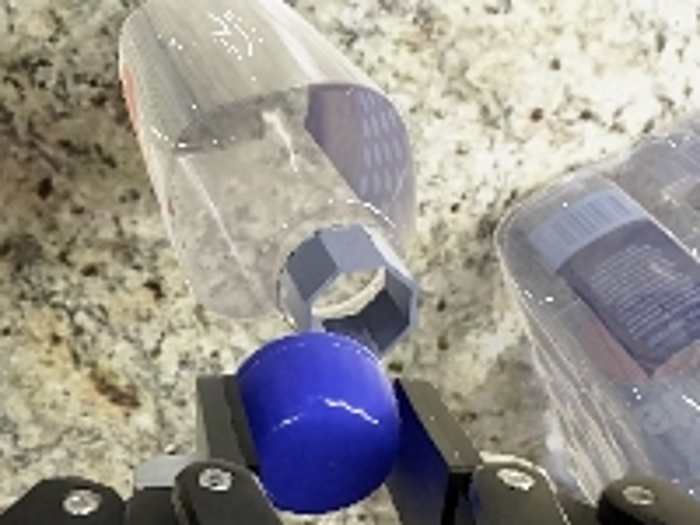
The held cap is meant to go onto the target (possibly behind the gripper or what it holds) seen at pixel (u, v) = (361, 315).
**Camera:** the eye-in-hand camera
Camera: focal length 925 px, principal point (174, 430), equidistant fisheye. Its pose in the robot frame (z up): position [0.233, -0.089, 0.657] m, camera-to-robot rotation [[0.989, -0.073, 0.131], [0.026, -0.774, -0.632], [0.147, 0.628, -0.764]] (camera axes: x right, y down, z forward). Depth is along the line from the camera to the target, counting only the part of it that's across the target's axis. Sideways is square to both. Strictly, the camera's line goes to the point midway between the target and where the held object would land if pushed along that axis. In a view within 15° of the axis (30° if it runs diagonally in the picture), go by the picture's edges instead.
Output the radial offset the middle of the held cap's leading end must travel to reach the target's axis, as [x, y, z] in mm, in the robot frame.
[16.5, 5.4, 0.0]

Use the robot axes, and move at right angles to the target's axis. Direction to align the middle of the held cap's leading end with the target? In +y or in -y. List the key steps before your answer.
Move right ≈ 17.0 mm, along [0.88, 0.48, 0.00]
Move away from the camera ≈ 3.2 mm, along [0.48, -0.88, 0.00]
y: 17.0 × 0.48 + 3.2 × -0.88 = 5.3 mm
Answer: +y

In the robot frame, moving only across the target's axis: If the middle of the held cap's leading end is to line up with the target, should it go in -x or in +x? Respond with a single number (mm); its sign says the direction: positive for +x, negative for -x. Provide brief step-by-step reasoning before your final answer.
Move right ≈ 17.0 mm, along [0.88, 0.48, 0.00]
Move away from the camera ≈ 3.2 mm, along [0.48, -0.88, 0.00]
x: 17.0 × 0.88 + 3.2 × 0.48 = 16.5 mm
Answer: 16.5

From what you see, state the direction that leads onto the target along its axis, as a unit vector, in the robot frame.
[0.00, 0.00, -1.00]

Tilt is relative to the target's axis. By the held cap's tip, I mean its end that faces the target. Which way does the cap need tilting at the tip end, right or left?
Left

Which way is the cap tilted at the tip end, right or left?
Right

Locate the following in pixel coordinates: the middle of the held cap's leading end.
(305, 393)

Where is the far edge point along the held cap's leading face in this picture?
(333, 444)

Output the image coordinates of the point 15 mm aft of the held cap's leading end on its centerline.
(317, 446)

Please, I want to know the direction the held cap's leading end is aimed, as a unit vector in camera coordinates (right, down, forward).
[-0.04, -0.67, 0.74]

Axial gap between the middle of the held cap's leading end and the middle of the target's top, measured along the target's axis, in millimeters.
17.9 mm

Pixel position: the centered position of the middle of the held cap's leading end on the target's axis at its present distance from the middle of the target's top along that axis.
(390, 365)

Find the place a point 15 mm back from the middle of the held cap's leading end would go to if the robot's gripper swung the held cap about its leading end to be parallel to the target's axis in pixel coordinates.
(326, 443)

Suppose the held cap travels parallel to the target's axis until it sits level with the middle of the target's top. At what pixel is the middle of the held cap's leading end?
(283, 341)
